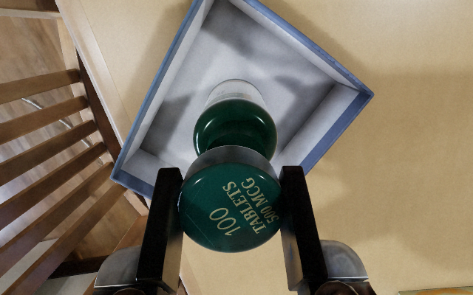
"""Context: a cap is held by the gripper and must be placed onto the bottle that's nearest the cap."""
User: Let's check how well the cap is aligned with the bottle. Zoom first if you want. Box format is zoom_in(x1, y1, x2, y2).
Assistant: zoom_in(150, 110, 290, 250)
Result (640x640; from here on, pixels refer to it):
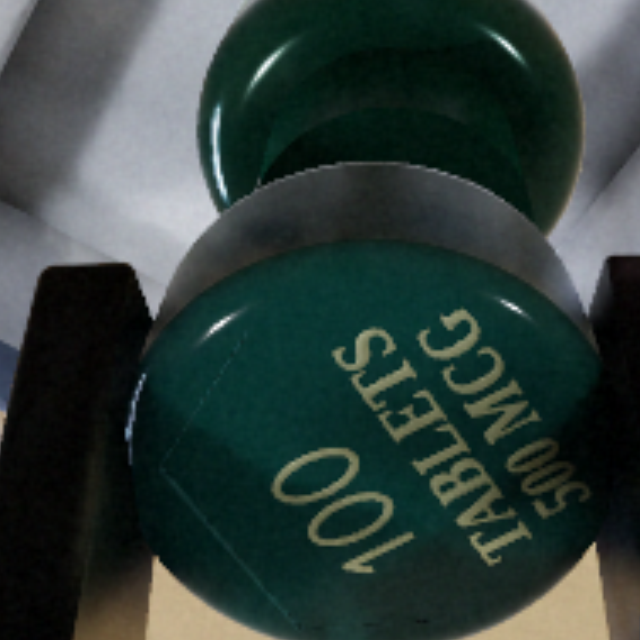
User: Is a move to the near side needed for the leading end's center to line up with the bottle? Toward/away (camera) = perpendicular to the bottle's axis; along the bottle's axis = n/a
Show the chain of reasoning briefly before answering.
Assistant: Leading end at x=372, y=353, bottle at x=391, y=239
Gap along the axis ≈ 19.0 mm
Pushed straight on, it lands at x=374, y=254
Its miss has a component of 14.9 px to the far side
Scale that way ≈ 8.04 px/mm
Offset = 14.9 / 8.04 = 1.9 mm
Answer: Yes
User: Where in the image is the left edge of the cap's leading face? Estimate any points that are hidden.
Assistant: x=158, y=353
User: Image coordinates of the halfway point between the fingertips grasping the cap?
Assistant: x=371, y=312
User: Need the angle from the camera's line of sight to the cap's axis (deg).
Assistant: 33°
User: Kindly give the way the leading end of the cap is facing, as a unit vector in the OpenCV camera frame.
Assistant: [-0.02, -0.39, 0.92]
